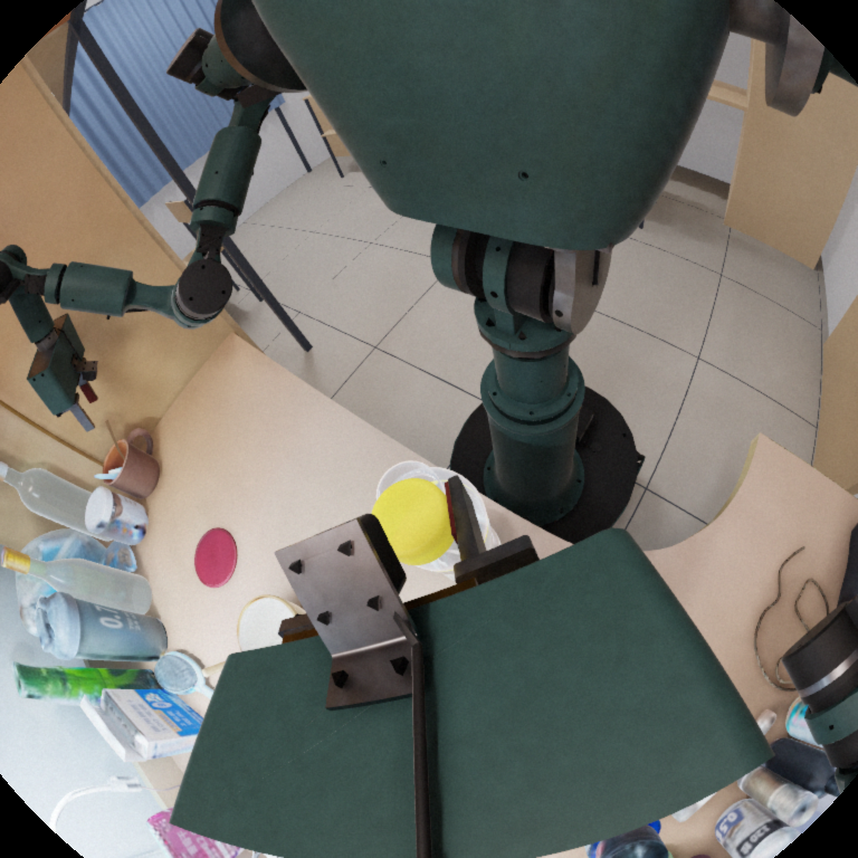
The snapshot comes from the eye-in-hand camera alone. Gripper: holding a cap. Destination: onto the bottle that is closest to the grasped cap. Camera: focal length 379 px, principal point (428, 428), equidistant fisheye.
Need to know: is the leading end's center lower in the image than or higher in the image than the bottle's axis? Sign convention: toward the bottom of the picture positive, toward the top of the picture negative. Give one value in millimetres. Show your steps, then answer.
Leading end at (419, 526), bottle at (407, 491)
Gap along the axis ≈ 11.3 mm
Pushed straight on, it lands at (425, 531)
Its miss has a component of 40.7 px toward the bottom of the picture
Scale that way ≈ 1.79 px/mm
Offset = 40.7 / 1.79 = 22.7 mm
Answer: +22.7

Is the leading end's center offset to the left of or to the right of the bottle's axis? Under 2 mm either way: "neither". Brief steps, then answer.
Leading end at (419, 526), bottle at (407, 491)
Gap along the axis ≈ 11.3 mm
Pushed straight on, it lands at (425, 531)
Its miss has a component of 18.7 px right
Scale that way ≈ 1.79 px/mm
Offset = 18.7 / 1.79 = 10.4 mm
Answer: Right

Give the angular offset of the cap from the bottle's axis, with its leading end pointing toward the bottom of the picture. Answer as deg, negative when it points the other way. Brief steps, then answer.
Leading end at (419, 526)
10 mm back along its center line: (411, 520)
If it were straight, that would be at (413, 522)
The difference has a component of 2.2 px toward the top of the picture
At about 2.03 px/mm, that's 2.2 / 2.03 = 1.1 mm
Its tail end leans asin(1.1 / 10) = 6° that way, so its leading end points toward the bottom of the picture
Answer: +6

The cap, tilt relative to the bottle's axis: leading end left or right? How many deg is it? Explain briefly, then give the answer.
Leading end at (419, 526)
10 mm back along its center line: (411, 520)
If it were straight, that would be at (413, 522)
The difference has a component of 2.4 px left
At about 2.03 px/mm, that's 2.4 / 2.03 = 1.2 mm
Its tail end leans asin(1.2 / 10) = 7° that way, so its leading end points right
Answer: 7 degrees right
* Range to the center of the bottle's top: 21.0 cm
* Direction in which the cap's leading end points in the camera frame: [0.36, 0.53, 0.77]
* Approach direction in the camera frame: [0.25, 0.45, 0.86]
